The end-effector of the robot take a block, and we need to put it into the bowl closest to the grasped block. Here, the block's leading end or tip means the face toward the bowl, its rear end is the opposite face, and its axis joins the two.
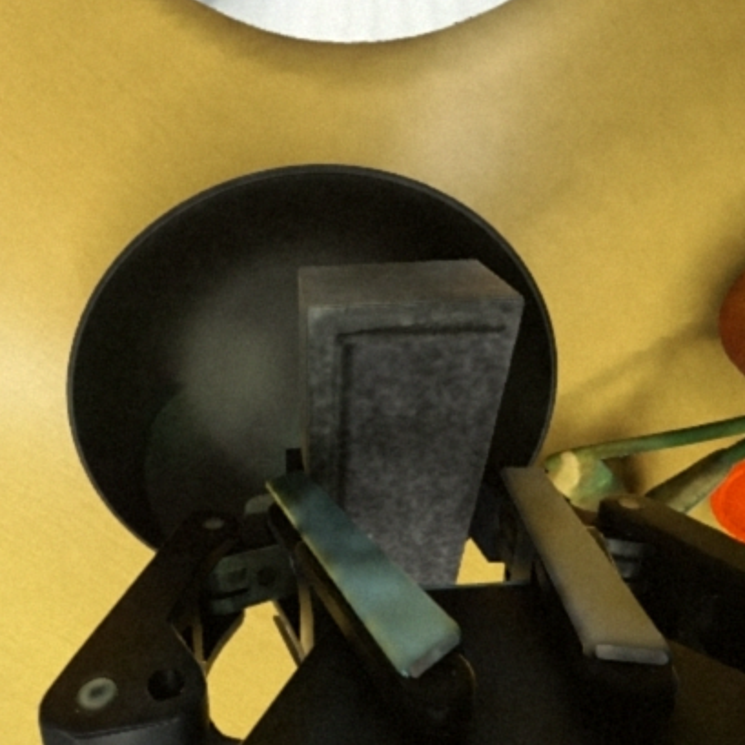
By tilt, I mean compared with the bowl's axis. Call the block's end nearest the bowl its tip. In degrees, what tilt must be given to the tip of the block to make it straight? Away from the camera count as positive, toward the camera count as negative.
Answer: +4°
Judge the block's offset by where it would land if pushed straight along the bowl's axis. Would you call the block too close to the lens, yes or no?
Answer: No
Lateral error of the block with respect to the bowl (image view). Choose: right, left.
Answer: Right
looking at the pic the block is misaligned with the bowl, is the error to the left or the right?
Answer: to the right
